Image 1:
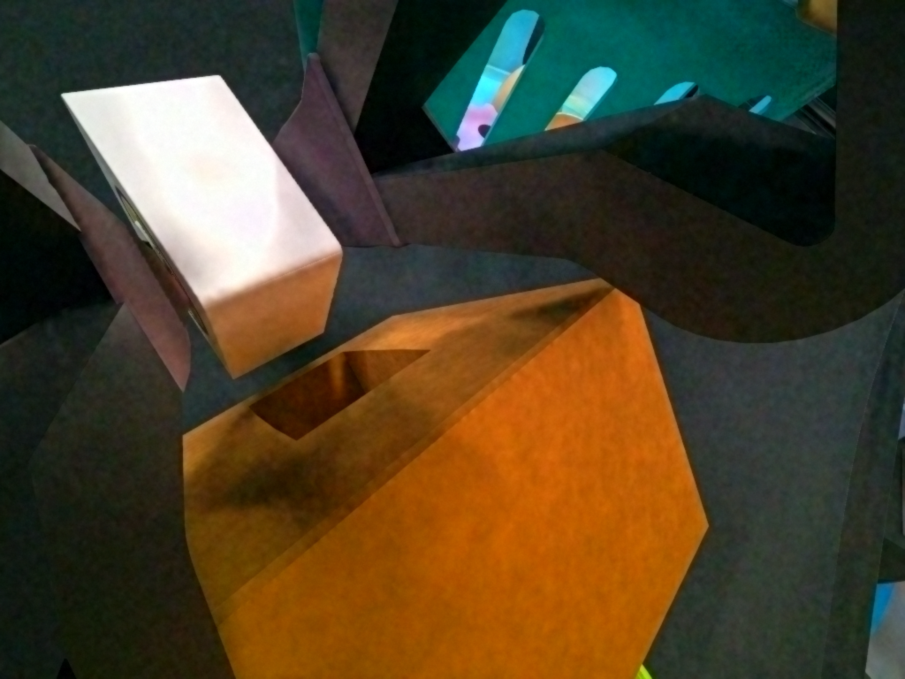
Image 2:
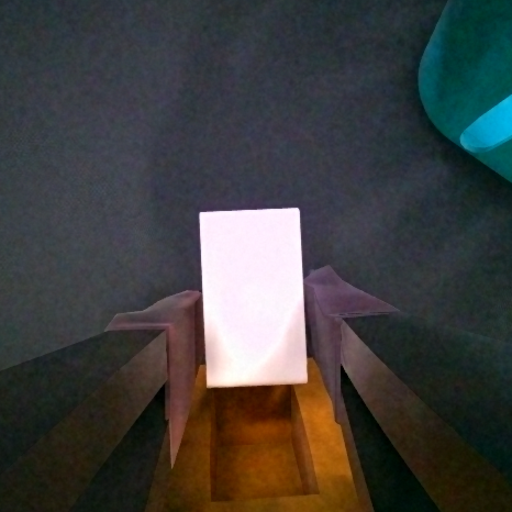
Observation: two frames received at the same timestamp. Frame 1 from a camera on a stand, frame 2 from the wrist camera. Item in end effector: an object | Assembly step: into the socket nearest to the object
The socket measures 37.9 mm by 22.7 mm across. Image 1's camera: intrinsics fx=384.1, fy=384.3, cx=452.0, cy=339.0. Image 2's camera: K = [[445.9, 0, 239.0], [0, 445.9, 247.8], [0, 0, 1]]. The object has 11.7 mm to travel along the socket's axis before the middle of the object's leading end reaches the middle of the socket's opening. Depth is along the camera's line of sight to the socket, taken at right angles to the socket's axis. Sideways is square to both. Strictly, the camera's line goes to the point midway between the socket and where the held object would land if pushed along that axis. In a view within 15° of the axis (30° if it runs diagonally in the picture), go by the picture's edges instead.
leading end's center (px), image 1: [281, 325]
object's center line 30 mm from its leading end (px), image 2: [248, 247]
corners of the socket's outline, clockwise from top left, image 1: [246, 407], [343, 350], [433, 348], [293, 442]
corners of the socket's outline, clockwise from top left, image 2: [211, 383], [292, 378], [321, 494], [208, 502]
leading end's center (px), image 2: [253, 367]
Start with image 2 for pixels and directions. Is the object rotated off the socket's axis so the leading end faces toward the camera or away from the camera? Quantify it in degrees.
toward, 22°
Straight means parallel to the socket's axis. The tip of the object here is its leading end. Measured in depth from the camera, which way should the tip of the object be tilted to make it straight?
Away from the camera
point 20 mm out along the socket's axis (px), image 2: [254, 358]
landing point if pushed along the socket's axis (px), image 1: [313, 379]
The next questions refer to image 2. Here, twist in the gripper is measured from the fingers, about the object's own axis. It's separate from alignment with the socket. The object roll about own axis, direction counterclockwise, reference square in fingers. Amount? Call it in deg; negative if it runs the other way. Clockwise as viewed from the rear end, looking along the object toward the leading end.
4
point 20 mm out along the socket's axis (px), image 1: [265, 276]
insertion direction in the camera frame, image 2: [0.05, 0.94, 0.34]
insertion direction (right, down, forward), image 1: [0.41, 0.88, 0.26]
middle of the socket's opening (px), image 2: [257, 429]
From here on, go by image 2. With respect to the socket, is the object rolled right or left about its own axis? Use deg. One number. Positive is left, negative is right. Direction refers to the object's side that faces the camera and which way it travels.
1
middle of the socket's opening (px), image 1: [326, 382]
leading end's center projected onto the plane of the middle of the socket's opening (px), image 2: [255, 405]
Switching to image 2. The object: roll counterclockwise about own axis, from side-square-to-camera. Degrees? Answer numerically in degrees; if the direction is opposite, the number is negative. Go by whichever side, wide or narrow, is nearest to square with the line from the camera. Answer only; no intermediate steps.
2
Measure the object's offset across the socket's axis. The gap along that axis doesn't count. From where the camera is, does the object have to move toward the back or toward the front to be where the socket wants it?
front
